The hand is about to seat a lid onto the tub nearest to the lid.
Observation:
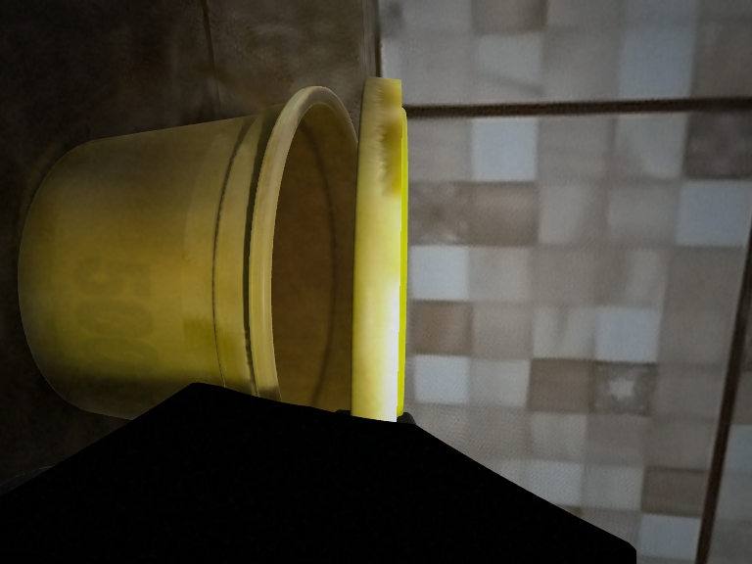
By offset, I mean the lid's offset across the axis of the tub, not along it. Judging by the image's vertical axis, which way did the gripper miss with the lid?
Down
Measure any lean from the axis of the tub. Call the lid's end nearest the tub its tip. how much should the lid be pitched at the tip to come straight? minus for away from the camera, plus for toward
-11°
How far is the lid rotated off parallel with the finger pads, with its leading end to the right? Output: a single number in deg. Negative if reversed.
-90
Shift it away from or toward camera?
Away
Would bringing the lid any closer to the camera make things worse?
Yes
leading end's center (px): [362, 301]
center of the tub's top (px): [334, 280]
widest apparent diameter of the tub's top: 386 px
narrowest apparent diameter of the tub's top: 106 px
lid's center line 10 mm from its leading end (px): [399, 302]
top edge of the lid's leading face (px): [367, 88]
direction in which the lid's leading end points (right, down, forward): [-1.00, -0.02, 0.02]
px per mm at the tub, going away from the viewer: 0.9
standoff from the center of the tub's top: 13 mm
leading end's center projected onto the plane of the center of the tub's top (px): [317, 300]
